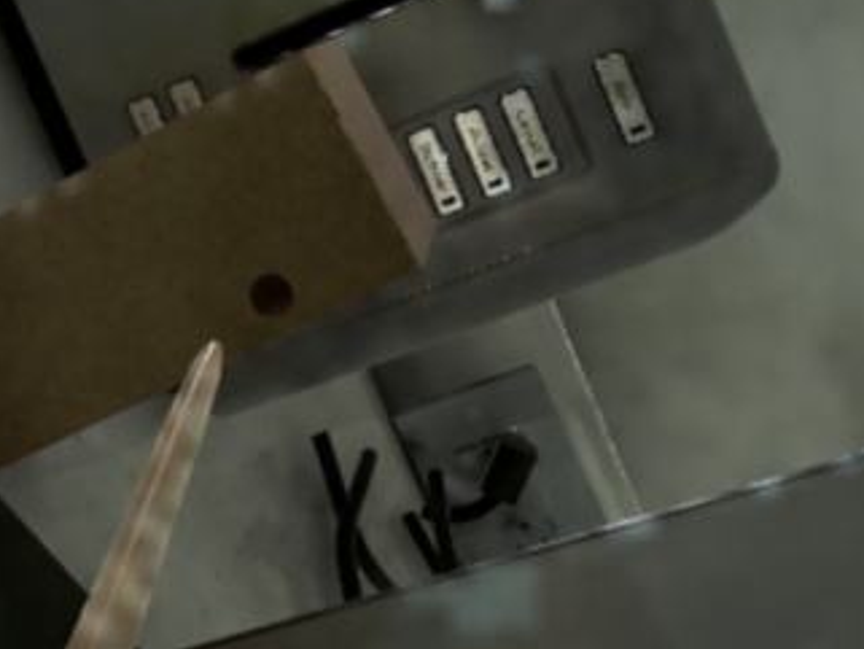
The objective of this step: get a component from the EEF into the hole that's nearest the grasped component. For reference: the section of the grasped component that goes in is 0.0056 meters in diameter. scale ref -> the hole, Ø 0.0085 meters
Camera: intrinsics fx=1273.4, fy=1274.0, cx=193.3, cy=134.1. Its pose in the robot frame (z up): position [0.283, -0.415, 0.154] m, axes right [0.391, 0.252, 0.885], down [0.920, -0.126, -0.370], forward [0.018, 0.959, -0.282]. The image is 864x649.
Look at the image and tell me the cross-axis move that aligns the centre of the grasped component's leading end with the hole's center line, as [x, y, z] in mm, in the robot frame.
[0.0, 0.0, 4.4]

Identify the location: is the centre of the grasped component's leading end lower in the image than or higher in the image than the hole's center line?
lower

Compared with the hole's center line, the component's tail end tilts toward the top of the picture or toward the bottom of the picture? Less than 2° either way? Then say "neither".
neither

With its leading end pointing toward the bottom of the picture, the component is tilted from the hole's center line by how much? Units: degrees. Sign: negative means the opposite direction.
-1.2

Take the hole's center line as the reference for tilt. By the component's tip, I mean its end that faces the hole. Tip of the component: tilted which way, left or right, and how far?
6.9° to the left

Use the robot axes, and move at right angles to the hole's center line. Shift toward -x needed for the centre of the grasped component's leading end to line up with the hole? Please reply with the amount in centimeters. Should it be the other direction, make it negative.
0.00

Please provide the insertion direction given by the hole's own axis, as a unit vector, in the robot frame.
[0.00, 1.00, 0.00]
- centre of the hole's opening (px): (271, 295)
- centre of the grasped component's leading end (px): (214, 346)
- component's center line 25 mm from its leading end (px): (195, 397)
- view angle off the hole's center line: 18.3°
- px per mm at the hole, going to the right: 5.1
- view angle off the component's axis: 19.4°
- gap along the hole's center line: 3.00 cm
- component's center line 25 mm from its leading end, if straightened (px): (176, 393)
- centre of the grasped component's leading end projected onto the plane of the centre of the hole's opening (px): (251, 302)
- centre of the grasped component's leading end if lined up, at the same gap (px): (237, 338)
